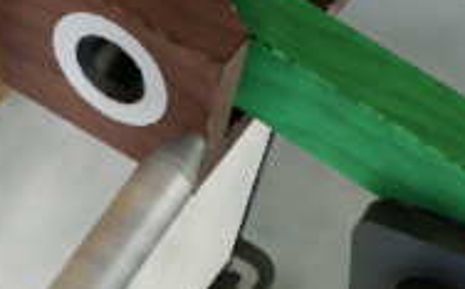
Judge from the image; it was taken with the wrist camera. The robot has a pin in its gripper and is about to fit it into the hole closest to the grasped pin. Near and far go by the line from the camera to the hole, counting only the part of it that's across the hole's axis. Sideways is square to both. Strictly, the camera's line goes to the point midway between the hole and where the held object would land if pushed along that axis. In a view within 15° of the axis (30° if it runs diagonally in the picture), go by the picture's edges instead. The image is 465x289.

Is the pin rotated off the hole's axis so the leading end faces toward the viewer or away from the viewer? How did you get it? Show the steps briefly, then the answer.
Leading end at (195, 137)
20 mm back along its center line: (119, 243)
If it were straight, that would be at (117, 231)
The difference has a component of 9.9 px away from the viewer
At about 3.2 px/mm, that's 9.9 / 3.2 = 3.1 mm
Its rear end leans asin(3.1 / 20) = 9° that way, so its leading end points toward the viewer
So: toward
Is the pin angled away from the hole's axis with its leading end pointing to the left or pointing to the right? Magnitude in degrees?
4° left
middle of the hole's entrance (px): (109, 70)
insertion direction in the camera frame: [0.58, -0.71, 0.40]
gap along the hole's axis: 2.9 mm
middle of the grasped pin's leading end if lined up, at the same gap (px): (98, 82)
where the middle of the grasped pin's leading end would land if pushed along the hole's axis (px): (206, 124)
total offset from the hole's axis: 17.5 mm
